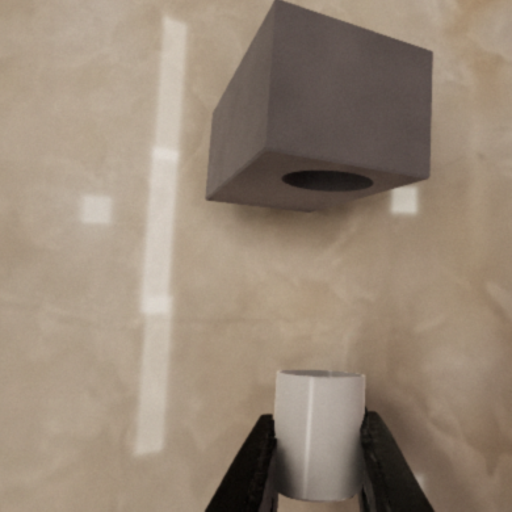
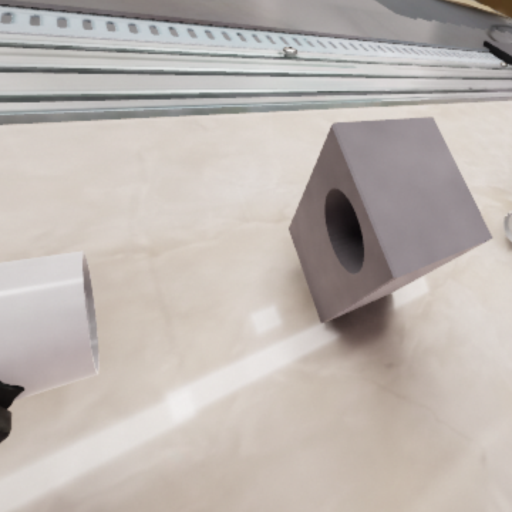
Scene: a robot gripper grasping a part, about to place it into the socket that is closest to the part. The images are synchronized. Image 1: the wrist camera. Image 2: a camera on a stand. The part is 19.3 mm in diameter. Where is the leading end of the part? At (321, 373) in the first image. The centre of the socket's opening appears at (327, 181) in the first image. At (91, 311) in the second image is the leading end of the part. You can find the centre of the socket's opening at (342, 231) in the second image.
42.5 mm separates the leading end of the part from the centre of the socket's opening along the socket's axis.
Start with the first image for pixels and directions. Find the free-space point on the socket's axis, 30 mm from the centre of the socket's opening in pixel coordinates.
(320, 316)
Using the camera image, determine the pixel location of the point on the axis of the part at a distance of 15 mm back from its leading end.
(317, 448)
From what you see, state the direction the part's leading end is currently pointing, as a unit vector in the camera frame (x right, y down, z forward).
[0.04, -0.96, 0.26]
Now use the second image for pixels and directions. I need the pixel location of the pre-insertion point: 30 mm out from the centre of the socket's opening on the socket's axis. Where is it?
(186, 275)
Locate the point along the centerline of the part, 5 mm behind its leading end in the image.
(42, 322)
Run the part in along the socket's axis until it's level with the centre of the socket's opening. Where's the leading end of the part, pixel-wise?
(343, 238)
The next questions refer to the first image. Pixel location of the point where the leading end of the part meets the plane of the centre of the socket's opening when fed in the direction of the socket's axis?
(330, 183)
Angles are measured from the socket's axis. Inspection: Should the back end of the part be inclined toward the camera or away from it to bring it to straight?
The back end should be inclined 9° away from the camera.
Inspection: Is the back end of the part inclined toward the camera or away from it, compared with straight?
The back end is inclined 9° toward the camera.
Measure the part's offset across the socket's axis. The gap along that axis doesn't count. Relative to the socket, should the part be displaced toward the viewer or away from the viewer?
Toward the viewer
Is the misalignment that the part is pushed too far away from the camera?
Yes
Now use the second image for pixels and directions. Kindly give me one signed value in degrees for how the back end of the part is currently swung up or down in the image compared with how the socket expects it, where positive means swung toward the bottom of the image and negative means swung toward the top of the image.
-5°
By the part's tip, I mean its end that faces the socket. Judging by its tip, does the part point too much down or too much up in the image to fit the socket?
down
